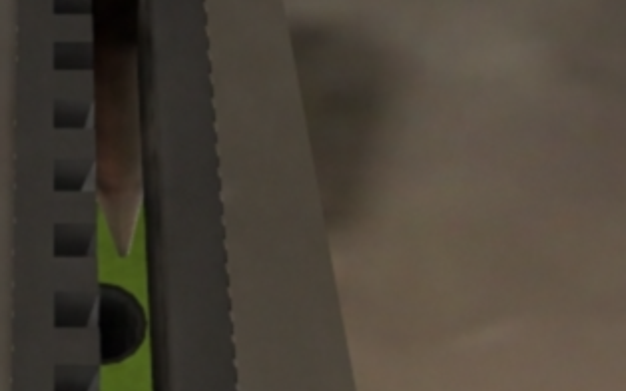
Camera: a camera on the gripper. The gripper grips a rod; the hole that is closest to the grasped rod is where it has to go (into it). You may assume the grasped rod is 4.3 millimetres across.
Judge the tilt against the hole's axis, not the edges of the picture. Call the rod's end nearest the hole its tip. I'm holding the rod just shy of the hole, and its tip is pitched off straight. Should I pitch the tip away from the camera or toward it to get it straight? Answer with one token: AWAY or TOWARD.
TOWARD
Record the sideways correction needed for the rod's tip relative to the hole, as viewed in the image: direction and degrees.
Left, 3°
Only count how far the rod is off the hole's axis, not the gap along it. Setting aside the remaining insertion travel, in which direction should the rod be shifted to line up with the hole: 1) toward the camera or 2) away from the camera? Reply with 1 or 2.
1
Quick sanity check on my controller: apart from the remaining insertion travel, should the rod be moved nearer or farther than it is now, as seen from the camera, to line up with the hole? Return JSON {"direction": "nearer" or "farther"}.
{"direction": "nearer"}
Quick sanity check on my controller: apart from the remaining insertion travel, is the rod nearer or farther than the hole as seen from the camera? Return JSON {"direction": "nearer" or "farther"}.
{"direction": "farther"}
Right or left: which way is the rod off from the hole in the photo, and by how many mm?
Right, 1 mm
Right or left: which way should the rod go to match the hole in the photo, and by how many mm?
Left, 1 mm
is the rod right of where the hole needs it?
yes
